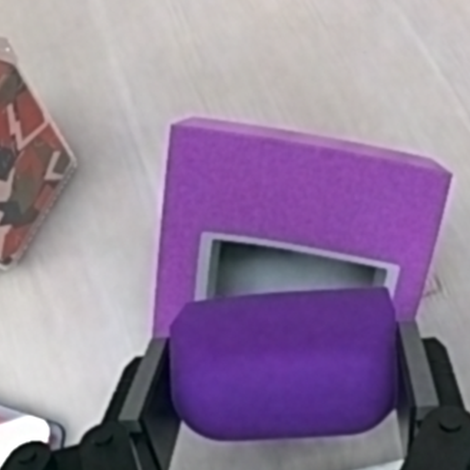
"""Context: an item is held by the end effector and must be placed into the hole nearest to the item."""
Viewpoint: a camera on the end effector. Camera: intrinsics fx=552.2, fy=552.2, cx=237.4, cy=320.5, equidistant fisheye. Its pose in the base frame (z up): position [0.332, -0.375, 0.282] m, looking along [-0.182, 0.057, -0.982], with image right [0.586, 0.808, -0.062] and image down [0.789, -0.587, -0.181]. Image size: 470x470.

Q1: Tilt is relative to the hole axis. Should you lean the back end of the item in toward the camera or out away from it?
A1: away
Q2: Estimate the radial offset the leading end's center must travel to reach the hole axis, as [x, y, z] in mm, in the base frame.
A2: [0.1, -0.5, -0.3]
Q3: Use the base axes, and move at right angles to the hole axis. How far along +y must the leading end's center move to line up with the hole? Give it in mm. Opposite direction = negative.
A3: -0.5
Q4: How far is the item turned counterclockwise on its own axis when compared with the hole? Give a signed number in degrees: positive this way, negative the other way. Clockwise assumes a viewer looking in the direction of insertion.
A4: 15
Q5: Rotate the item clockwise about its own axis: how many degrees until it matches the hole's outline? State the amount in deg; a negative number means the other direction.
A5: 15
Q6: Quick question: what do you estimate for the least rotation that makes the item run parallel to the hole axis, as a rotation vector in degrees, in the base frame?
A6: [1, 2, 0]
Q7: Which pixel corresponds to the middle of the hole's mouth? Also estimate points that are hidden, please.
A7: [293, 294]
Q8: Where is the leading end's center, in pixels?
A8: [289, 337]
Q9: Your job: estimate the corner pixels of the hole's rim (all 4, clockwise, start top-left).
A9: [212, 236], [389, 268], [368, 348], [202, 319]
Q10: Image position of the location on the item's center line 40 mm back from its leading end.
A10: [281, 404]
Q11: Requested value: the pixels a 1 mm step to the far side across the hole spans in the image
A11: 2.5
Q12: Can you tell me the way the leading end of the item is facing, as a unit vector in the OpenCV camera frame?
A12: [0.14, -0.38, 0.91]
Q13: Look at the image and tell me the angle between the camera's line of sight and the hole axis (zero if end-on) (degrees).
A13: 22°
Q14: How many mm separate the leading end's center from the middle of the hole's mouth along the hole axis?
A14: 36.8 mm
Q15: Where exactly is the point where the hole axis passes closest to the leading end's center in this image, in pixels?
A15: [288, 339]
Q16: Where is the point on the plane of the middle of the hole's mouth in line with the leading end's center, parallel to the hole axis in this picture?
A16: [294, 293]
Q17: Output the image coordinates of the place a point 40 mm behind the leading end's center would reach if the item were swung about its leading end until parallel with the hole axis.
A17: [281, 410]
